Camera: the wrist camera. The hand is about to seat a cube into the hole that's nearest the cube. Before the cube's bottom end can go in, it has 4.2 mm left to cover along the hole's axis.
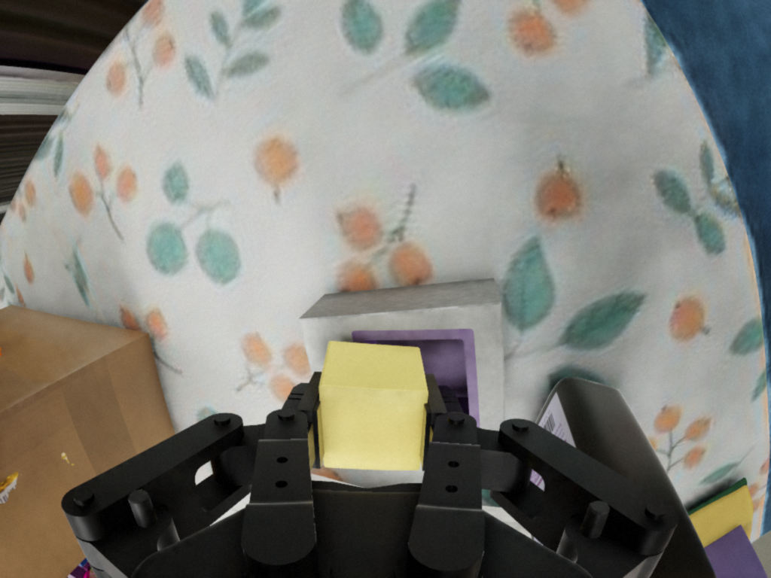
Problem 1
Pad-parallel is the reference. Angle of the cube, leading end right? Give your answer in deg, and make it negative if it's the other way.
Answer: 0
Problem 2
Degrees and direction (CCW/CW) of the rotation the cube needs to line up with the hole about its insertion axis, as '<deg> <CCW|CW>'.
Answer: 10 CCW
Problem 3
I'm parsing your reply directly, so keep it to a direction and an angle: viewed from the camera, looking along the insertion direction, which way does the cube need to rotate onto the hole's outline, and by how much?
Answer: counterclockwise 10°
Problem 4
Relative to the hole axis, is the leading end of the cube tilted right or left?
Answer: left
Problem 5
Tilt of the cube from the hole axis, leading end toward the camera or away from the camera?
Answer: away
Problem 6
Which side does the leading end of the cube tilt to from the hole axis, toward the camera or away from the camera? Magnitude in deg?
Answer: away, 3°
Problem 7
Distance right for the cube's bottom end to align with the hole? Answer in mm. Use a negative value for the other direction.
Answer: 17.6
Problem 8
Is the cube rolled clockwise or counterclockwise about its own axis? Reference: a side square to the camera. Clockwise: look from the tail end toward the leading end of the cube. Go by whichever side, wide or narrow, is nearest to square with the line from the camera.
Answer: counterclockwise
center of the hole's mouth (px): (418, 383)
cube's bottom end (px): (374, 383)
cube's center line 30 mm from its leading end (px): (372, 426)
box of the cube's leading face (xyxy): [328, 340, 420, 420]
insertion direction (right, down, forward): [0.18, -0.29, 0.94]
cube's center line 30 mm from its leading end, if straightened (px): (356, 425)
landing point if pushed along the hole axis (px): (376, 378)
